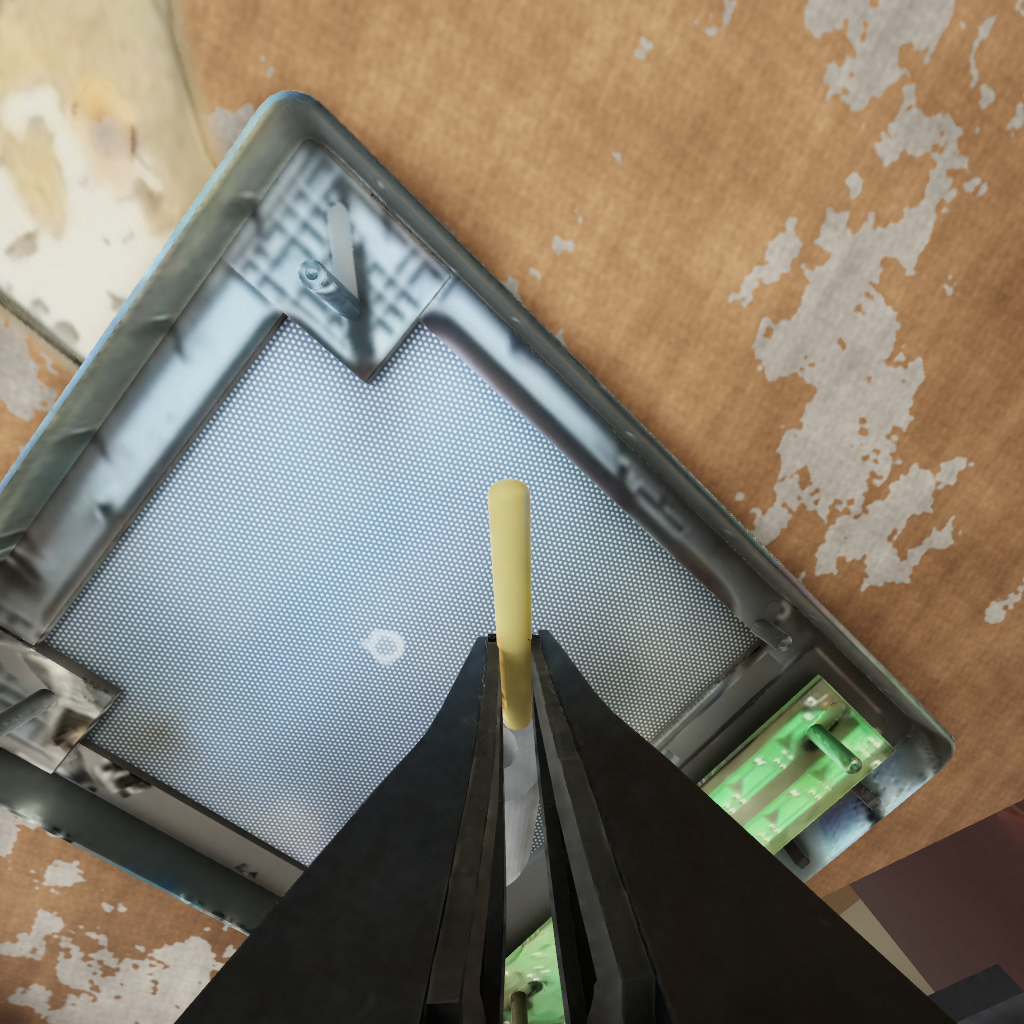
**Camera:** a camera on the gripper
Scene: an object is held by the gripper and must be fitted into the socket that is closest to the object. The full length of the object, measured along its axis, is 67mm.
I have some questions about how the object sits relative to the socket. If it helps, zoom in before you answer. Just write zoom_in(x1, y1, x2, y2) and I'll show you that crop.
zoom_in(380, 580, 640, 840)
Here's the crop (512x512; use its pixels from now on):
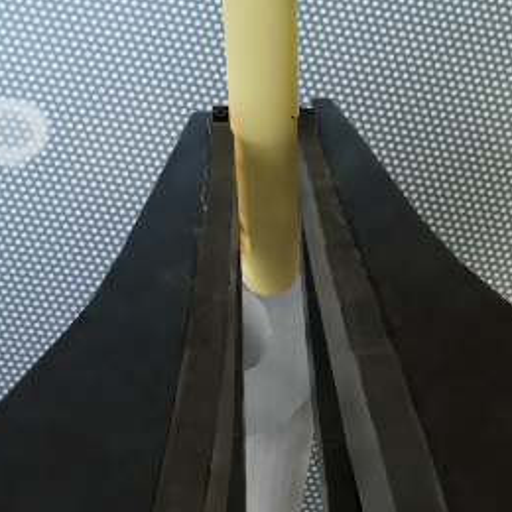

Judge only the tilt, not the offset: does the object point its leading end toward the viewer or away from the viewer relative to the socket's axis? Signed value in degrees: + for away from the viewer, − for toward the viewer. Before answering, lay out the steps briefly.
Leading end at [270, 276]
30 mm back along its center line: [263, 107]
If it were straight, that would be at [288, 104]
The difference has a component of 4.5 px toward the viewer
At about 6.18 px/mm, that's 4.5 / 6.18 = 0.7 mm
Its rear end leans asin(0.7 / 30) = 1° that way, so its leading end points away from the viewer
Final answer: 1

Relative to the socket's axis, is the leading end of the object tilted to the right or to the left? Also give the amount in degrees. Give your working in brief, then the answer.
Leading end at [270, 276]
30 mm back along its center line: [263, 107]
If it were straight, that would be at [288, 104]
The difference has a component of 24.1 px to the left
At about 8.65 px/mm, that's 24.1 / 8.65 = 2.8 mm
Its rear end leans asin(2.8 / 30) = 5° that way, so its leading end points to the right
Final answer: right, 5°

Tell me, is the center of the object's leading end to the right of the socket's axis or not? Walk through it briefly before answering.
Leading end at [270, 276], socket at [227, 328]
Gap along the axis ≈ 15.7 mm
Pushed straight in, it lands at [262, 350]
Its miss has a component of 36.5 px to the right
Scale that way ≈ 6.95 px/mm
Offset = 36.5 / 6.95 = 5.3 mm
Final answer: yes

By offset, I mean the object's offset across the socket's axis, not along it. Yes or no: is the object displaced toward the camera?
Yes

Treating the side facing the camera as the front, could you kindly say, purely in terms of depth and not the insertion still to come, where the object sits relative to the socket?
In front of it

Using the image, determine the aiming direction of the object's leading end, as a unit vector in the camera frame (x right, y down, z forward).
[0.03, 0.90, 0.44]

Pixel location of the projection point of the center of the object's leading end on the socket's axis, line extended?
[232, 255]

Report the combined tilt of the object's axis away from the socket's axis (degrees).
6°
